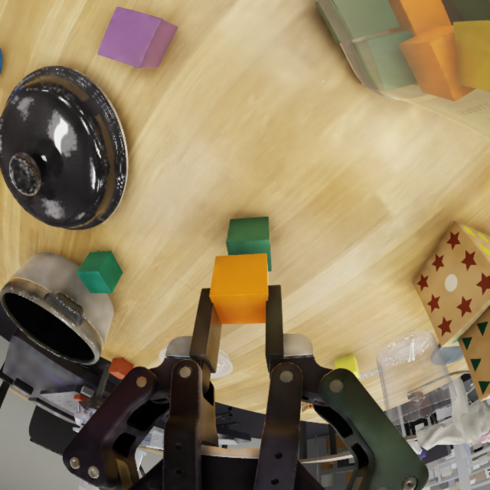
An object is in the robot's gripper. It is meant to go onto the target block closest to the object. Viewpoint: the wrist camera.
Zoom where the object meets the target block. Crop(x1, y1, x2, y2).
crop(160, 190, 310, 340)
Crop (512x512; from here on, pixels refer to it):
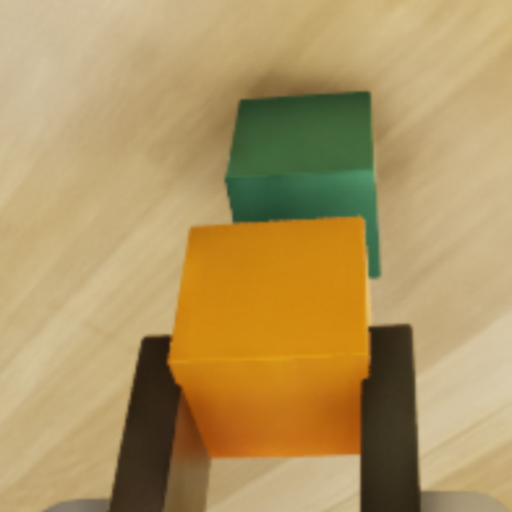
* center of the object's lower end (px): [285, 277]
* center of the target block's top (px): [306, 231]
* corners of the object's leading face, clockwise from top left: [188, 224], [363, 214], [372, 323], [219, 330]
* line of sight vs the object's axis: 48.9 degrees
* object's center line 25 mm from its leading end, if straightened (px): [275, 402]
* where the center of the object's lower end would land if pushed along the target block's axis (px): [291, 211]
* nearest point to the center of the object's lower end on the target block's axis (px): [302, 298]
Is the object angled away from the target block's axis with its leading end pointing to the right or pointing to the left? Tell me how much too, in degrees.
left, 1.1 degrees
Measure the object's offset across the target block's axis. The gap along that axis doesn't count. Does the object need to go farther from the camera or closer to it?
Farther from the camera, by 4.5 mm.
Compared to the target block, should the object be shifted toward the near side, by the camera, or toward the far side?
Toward the far side, 4.5 mm.
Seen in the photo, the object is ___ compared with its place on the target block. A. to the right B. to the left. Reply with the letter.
B
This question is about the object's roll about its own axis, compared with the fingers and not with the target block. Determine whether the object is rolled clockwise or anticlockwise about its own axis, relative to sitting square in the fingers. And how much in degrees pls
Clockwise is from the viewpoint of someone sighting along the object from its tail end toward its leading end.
clockwise, 0.1 degrees
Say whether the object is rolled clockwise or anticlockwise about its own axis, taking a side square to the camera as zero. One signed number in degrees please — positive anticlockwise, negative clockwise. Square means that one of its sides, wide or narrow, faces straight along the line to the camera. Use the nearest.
9.0
